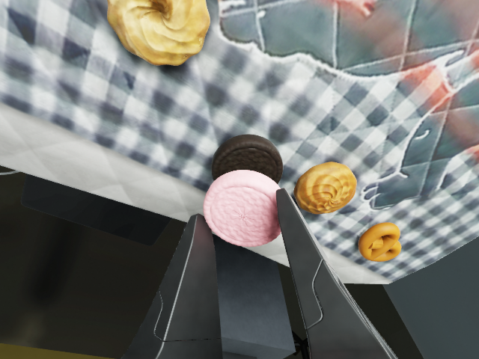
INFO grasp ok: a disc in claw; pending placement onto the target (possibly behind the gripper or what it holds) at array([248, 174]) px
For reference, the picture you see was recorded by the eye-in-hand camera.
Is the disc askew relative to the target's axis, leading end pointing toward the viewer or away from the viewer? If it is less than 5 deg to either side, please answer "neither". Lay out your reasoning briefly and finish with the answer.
Leading end at [246, 204]
10 mm back along its center line: [243, 217]
If it were straight, that would be at [248, 219]
The difference has a component of 2.2 px toward the viewer
At about 1.54 px/mm, that's 2.2 / 1.54 = 1.4 mm
Its rear end leans asin(1.4 / 10) = 8° that way, so its leading end points away from the viewer
Answer: Away
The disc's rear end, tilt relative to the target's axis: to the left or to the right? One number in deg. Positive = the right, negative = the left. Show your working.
Leading end at [246, 204]
10 mm back along its center line: [243, 217]
If it were straight, that would be at [248, 219]
The difference has a component of 4.9 px to the left
At about 2.19 px/mm, that's 4.9 / 2.19 = 2.2 mm
Its rear end leans asin(2.2 / 10) = 13° that way, so its leading end points to the right
Answer: -13
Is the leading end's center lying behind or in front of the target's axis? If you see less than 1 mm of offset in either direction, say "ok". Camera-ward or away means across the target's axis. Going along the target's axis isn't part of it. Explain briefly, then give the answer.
Leading end at [246, 204], target at [248, 174]
Gap along the axis ≈ 25.3 mm
Pushed straight on, it lands at [242, 174]
Its miss has a component of 0.7 px toward the viewer
Scale that way ≈ 1.41 px/mm
Offset = 0.7 / 1.41 = 0.5 mm
Answer: ok
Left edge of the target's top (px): [212, 179]
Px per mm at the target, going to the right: 1.7
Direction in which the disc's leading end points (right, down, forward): [0.18, -0.49, 0.85]
